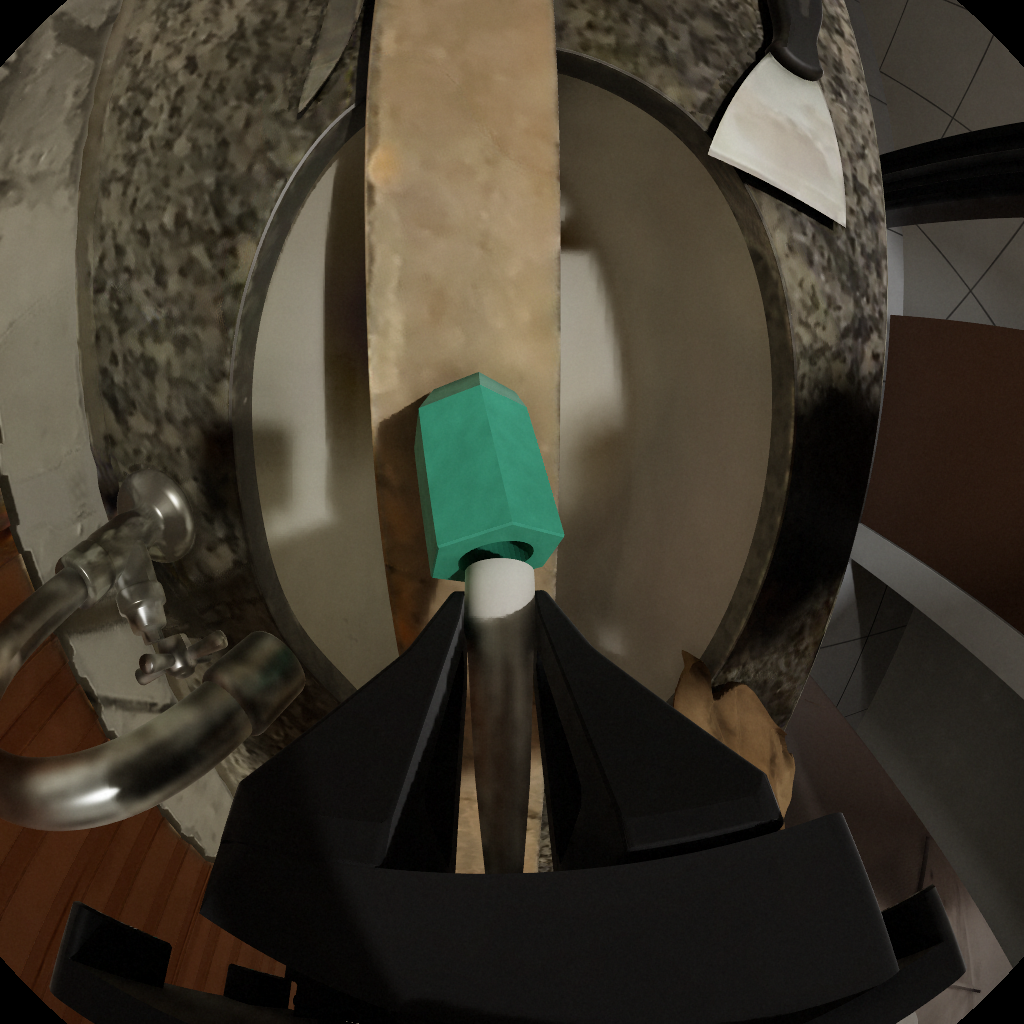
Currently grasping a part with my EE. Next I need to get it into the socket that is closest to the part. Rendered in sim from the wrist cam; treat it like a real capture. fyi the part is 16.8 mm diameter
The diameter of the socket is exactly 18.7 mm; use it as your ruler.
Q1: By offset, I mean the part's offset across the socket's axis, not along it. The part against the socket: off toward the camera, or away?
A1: away
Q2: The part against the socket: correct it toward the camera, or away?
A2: toward the camera
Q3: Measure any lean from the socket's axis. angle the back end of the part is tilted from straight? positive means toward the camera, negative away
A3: +4°
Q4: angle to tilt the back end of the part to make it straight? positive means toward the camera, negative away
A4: -4°
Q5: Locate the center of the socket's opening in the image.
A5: (496,558)
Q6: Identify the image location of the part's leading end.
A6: (499,573)
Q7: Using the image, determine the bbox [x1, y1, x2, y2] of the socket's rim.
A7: [457, 540, 533, 573]
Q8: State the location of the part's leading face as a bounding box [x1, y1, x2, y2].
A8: [465, 558, 534, 586]
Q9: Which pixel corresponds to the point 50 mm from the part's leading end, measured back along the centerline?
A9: (502,785)
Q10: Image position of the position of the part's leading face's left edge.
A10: (465,574)
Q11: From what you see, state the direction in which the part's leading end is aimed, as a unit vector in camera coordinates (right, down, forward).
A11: [-0.02, -0.85, 0.53]
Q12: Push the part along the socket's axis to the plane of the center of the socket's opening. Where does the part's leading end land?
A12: (497,561)
